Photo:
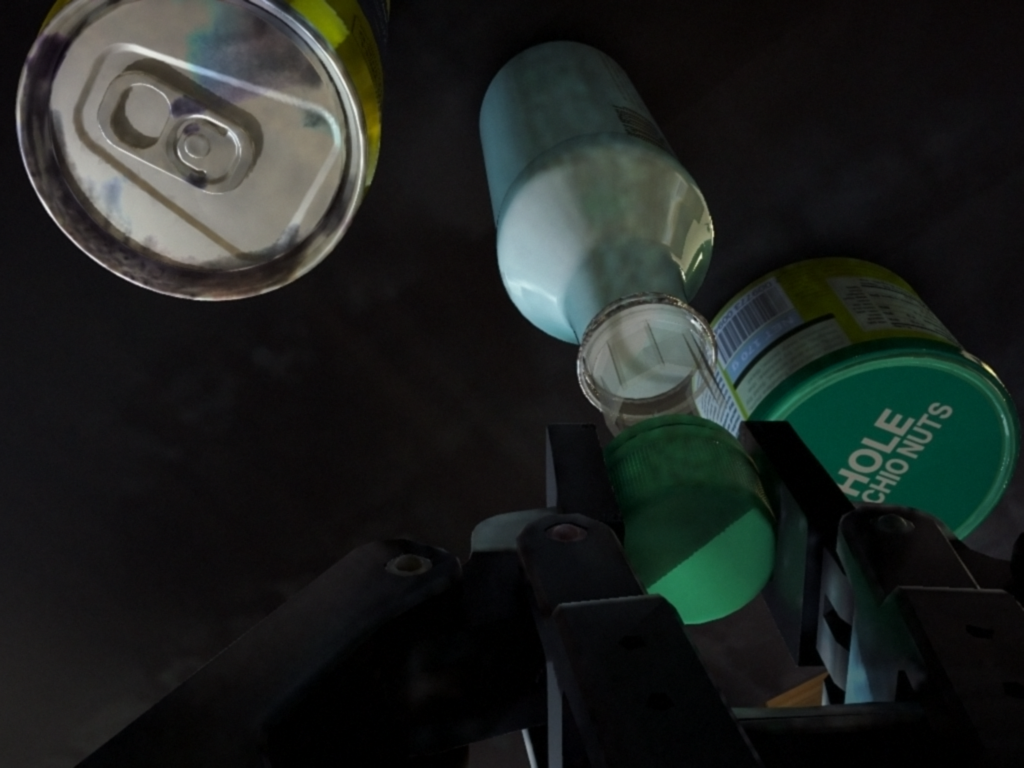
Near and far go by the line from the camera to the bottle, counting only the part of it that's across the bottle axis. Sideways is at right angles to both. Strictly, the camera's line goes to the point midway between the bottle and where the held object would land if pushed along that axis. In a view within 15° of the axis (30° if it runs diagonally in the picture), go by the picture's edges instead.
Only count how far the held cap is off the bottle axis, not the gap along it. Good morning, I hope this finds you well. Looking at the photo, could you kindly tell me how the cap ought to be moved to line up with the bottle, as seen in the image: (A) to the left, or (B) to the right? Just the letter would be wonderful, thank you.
B
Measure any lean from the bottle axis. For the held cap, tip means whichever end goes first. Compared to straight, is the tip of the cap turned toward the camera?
No
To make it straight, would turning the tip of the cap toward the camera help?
Yes
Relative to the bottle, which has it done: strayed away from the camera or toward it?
toward
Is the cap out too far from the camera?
No
